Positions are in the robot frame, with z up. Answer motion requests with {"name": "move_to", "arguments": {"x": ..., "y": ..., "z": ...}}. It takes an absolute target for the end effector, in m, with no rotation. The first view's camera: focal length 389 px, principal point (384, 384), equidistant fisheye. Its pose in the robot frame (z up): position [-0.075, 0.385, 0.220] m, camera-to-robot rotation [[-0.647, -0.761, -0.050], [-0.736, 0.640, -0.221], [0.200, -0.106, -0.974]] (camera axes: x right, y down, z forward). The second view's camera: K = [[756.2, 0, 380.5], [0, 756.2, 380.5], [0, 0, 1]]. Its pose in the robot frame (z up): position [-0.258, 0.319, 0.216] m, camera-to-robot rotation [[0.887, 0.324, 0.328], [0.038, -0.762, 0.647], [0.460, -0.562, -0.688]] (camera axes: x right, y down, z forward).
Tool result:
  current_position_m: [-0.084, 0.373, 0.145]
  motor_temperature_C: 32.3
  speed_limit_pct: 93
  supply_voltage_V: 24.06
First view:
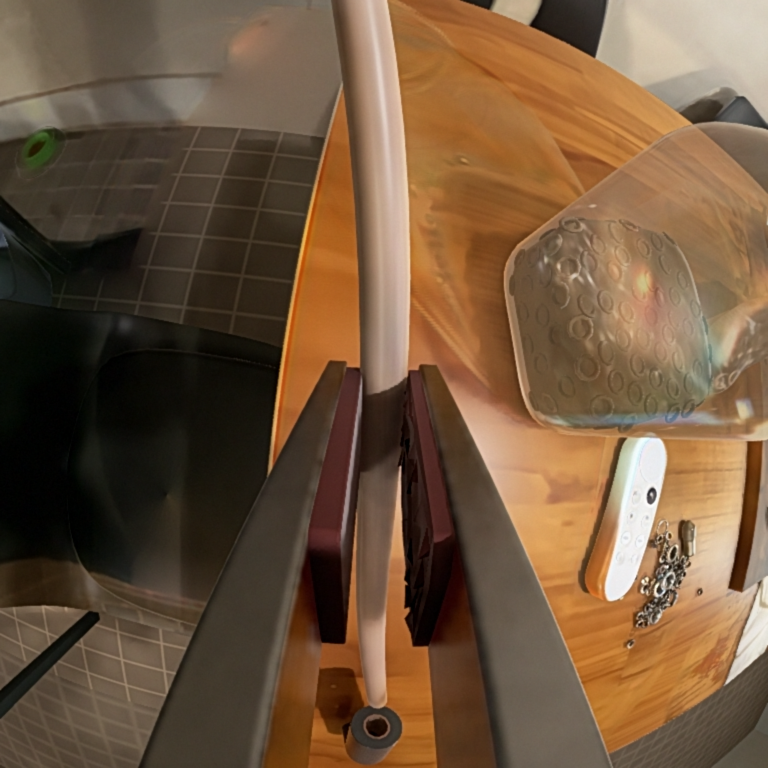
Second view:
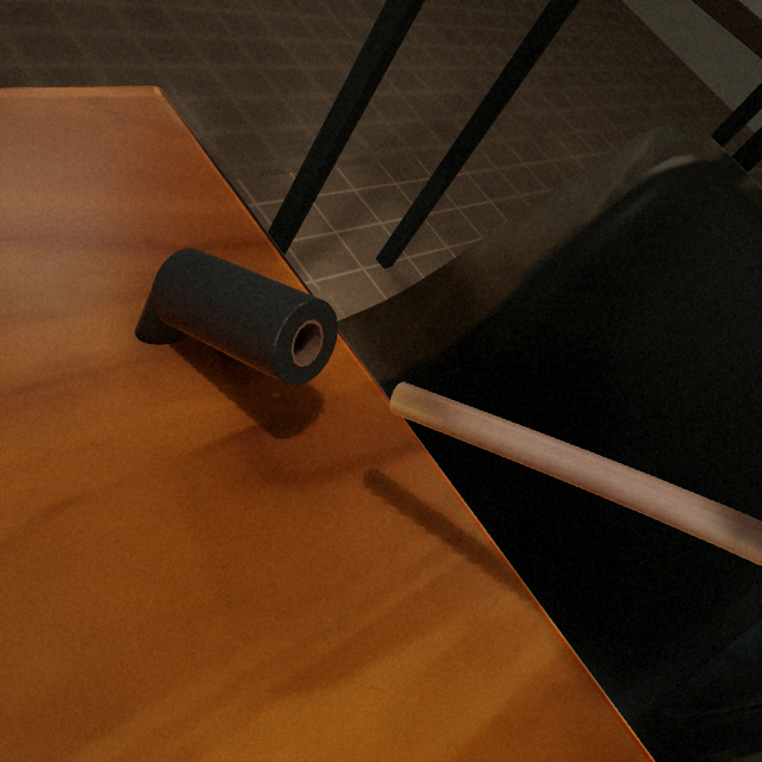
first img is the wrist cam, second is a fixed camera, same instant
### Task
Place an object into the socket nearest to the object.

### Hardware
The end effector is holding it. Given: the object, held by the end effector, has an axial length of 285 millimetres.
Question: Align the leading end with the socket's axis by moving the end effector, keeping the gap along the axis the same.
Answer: {"name": "move_to", "arguments": {"x": -0.088, "y": 0.373, "z": 0.150}}

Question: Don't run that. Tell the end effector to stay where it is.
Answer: {"name": "move_to", "arguments": {"x": -0.084, "y": 0.373, "z": 0.145}}
